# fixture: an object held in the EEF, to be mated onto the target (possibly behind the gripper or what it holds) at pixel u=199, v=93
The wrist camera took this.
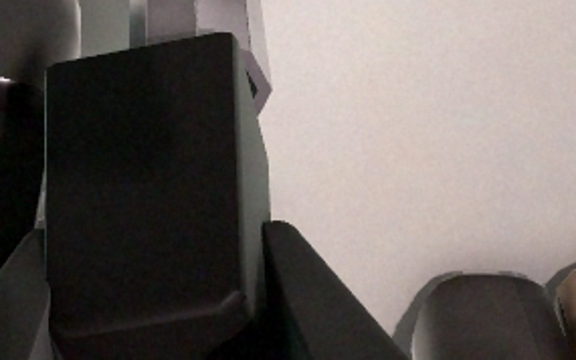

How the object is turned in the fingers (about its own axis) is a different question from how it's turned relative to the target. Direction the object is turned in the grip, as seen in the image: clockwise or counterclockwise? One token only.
counterclockwise
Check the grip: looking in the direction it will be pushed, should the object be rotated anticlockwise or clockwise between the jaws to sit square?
It should be rotated clockwise between the jaws.
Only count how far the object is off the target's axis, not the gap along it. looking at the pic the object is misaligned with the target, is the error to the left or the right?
to the left
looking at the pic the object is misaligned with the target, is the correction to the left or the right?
to the right
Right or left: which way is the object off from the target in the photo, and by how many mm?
Left, 4.2 mm
